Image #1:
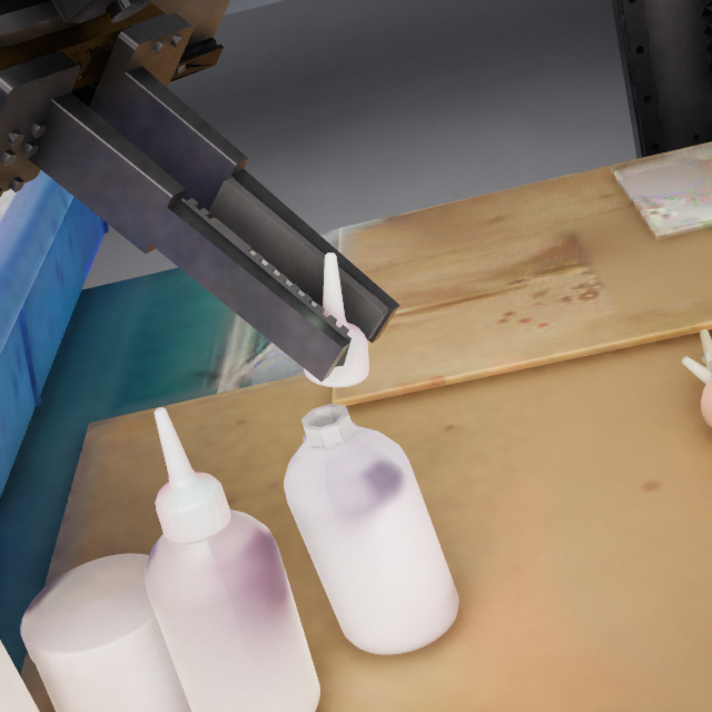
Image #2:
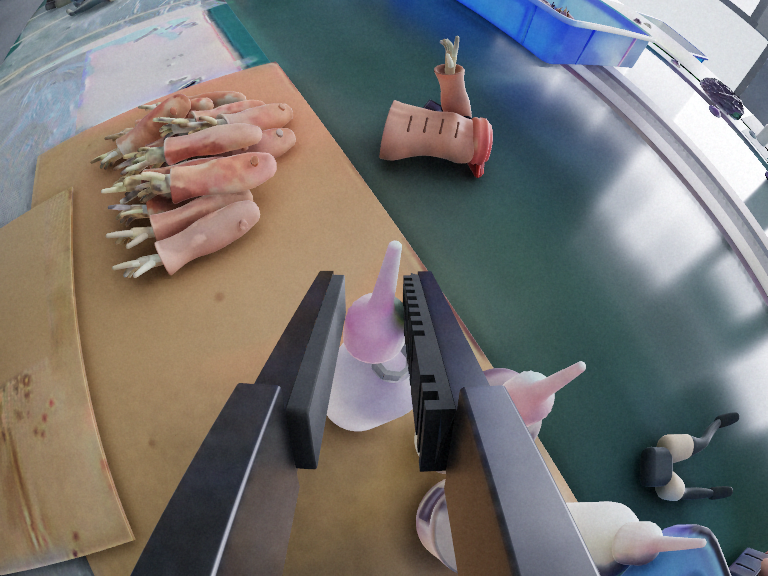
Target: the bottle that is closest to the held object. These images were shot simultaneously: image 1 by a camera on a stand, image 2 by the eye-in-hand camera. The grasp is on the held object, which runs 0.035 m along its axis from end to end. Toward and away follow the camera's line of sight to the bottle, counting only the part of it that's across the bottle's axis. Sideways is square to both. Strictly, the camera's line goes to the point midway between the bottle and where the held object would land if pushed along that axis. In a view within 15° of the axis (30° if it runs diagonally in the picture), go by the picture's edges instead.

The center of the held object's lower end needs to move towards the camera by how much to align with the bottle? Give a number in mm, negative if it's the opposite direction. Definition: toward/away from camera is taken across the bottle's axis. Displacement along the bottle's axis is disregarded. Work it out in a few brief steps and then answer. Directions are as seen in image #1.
Image #1: bottom at [336, 372], bottle at [325, 416]
Image #2: bottom at [372, 339], bottle at [394, 356]
Let g be the gap along the axis, d the offset away from image #1's camera, and s the offset to the right in image #1
s ≈ 5.9 mm
In image #1 it looks 9.9 mm out along the axis: 0.89 g + 0.46 d = 9.9
In image #2 it looks 1.2 mm out along the axis: 0.34 g - 0.85 d + 0.4 s = 1.2
Solving: g = 8.6 mm, d = 4.8 mm
Answer: 4.8

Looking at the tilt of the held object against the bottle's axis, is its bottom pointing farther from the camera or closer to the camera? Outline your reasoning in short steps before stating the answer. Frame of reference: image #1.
If it were straight, the held object would be seen about 64° from end-on
It's seen about 55° from end-on
Its tail end leans 64 - 55 = 9° closer to the camera, so its bottom points farther from the camera
Answer: farther

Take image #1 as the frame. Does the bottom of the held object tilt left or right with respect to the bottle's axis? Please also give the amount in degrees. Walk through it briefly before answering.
Bottom at [336, 372]
30 mm back along its center line: [332, 271]
If it were straight, that would be at [307, 267]
The difference has a component of 23.0 px right
At about 4.09 px/mm, that's 23.0 / 4.09 = 5.6 mm
Its tail end leans asin(5.6 / 30) = 11° that way, so its bottom points left
Answer: left, 11°
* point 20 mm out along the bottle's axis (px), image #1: [305, 347]
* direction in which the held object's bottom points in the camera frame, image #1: [0.03, 0.83, 0.56]
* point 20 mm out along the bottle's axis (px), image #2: [407, 332]
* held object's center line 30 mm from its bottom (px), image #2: [389, 260]
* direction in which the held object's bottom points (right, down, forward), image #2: [-0.14, 0.66, 0.74]
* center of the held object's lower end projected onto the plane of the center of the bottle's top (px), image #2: [369, 349]
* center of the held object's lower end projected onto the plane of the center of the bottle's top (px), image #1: [345, 401]
